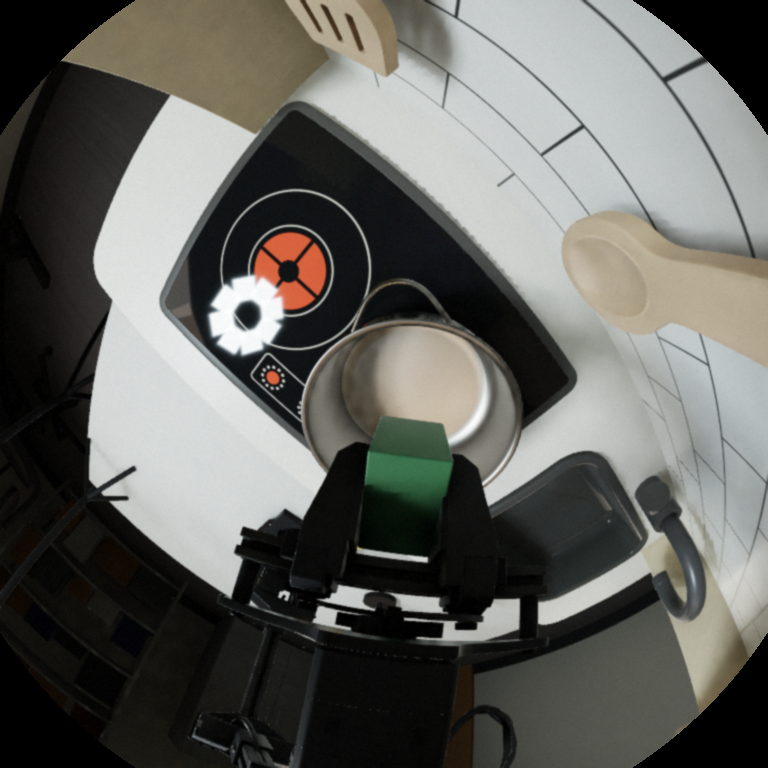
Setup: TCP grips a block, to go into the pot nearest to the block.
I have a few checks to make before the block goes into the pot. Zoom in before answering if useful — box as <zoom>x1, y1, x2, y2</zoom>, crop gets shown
<zoom>190, 190, 660, 660</zoom>
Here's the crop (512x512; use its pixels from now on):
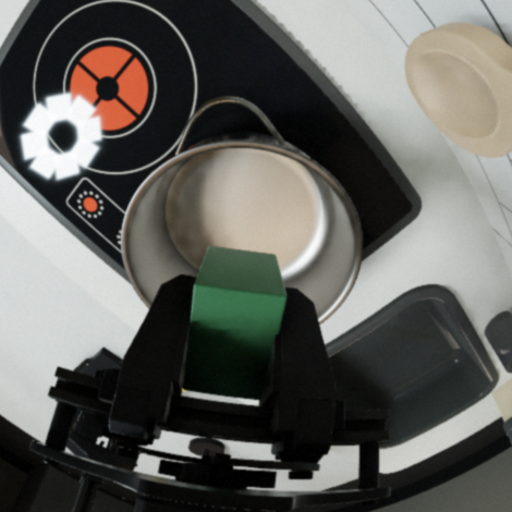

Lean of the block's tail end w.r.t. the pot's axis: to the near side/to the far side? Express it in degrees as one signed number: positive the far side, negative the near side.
-14.4

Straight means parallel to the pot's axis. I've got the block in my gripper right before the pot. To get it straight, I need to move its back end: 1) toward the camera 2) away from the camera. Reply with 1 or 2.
2

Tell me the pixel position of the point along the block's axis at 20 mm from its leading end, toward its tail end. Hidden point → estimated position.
(233, 320)

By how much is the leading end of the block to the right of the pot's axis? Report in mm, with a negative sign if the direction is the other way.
-1

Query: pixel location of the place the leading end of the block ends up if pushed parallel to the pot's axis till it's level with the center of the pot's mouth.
(239, 248)

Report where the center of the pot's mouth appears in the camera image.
(240, 263)

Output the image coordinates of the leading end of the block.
(235, 295)

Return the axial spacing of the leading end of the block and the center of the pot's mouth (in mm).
35 mm

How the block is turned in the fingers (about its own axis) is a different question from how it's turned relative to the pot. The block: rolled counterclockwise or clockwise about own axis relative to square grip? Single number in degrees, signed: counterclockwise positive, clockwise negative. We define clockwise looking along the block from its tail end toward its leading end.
-0.2

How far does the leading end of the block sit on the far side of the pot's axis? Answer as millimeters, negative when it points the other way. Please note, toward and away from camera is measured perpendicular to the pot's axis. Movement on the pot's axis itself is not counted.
-8

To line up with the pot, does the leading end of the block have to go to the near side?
no

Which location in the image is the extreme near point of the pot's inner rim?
(249, 146)
